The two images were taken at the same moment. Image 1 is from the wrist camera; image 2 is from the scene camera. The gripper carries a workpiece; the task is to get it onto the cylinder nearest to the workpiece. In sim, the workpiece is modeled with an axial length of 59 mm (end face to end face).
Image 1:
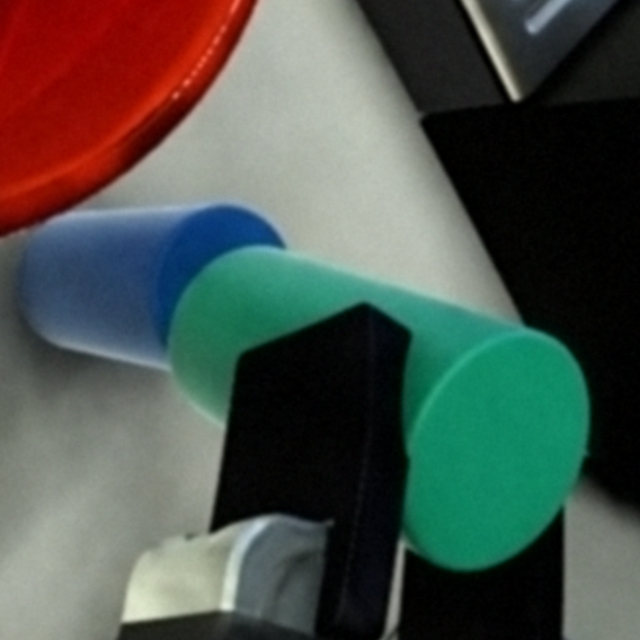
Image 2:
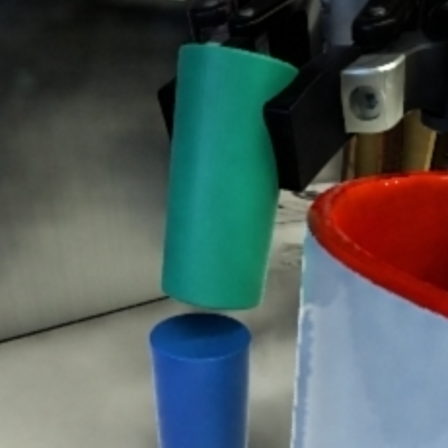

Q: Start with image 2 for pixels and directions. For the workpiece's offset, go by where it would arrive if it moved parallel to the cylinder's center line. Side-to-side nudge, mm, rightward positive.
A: -3.4 mm
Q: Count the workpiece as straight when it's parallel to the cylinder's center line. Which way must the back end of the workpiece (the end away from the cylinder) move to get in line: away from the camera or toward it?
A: Toward it
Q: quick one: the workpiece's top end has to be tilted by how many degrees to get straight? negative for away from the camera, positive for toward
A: +8°
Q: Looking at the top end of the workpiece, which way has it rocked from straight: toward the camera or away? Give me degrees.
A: Away from the camera, 8°
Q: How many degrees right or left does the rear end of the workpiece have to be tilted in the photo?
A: 7° left.
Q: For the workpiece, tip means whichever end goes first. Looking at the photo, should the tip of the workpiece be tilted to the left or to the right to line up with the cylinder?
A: To the right.
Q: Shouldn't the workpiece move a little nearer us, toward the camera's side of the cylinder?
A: Yes
